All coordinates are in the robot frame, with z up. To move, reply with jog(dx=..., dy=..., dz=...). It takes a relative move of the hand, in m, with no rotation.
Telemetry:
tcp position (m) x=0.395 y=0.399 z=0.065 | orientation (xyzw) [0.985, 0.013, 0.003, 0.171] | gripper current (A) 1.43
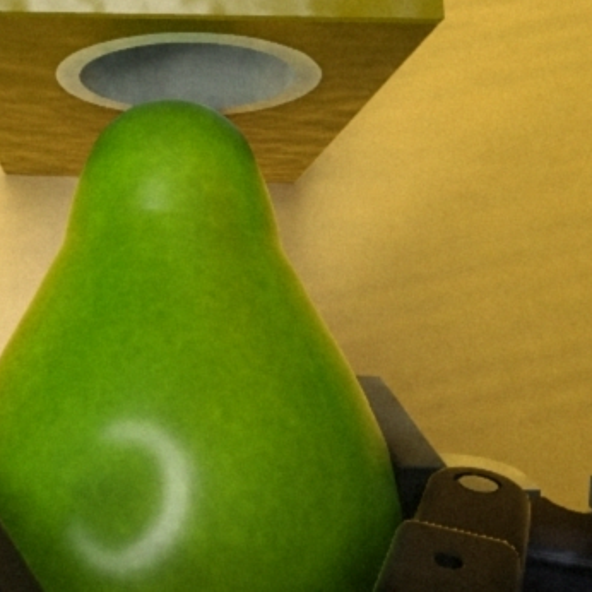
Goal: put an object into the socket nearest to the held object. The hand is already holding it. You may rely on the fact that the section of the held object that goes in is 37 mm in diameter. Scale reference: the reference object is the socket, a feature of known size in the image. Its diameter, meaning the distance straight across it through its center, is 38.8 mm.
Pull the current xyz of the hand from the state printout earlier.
x=0.395 y=0.399 z=0.065
